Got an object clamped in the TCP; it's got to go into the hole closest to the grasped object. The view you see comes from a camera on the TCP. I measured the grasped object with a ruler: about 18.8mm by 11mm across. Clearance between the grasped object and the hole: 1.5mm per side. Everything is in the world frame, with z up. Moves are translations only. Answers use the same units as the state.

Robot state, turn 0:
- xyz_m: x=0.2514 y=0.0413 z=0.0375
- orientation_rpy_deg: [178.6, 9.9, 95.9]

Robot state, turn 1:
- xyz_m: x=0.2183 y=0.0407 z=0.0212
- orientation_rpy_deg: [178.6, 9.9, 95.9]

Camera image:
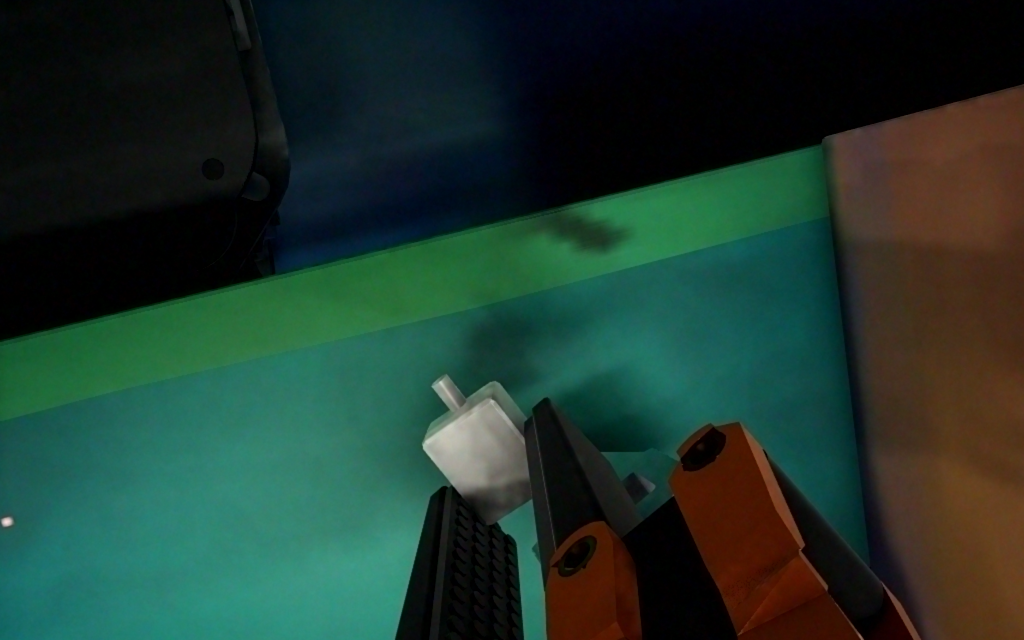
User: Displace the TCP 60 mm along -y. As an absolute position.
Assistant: x=0.2183 y=-0.0193 z=0.0212
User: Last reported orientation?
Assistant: [178.6, 9.9, 95.9]
